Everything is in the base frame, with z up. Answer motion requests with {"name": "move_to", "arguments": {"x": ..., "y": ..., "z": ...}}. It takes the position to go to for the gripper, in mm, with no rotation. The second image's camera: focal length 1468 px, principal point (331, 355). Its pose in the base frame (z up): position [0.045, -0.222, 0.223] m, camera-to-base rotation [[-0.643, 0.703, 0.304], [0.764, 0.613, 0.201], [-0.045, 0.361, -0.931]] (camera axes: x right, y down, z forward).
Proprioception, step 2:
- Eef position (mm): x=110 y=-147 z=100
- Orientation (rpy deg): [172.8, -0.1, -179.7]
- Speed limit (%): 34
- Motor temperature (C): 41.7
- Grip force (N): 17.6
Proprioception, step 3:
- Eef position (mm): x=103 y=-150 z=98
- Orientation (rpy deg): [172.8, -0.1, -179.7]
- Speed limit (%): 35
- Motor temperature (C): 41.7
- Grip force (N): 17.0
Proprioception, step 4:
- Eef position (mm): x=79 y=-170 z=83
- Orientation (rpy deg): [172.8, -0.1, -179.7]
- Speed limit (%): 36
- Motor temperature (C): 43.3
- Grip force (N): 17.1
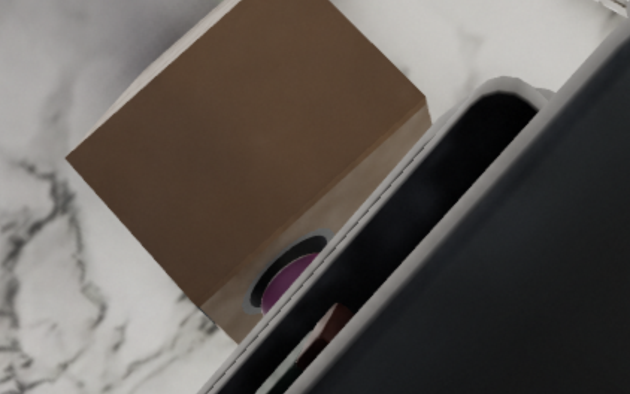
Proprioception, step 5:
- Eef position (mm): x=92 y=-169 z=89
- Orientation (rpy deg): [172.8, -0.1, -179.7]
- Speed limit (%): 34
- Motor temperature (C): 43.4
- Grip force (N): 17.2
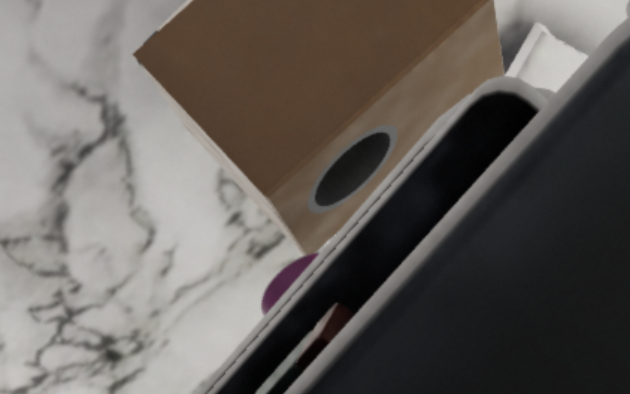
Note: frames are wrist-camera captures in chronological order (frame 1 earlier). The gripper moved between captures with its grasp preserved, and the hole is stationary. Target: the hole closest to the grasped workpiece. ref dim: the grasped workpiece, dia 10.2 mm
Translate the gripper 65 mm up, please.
{"name": "move_to", "arguments": {"x": 92, "y": -169, "z": 154}}

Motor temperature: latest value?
43.4 C
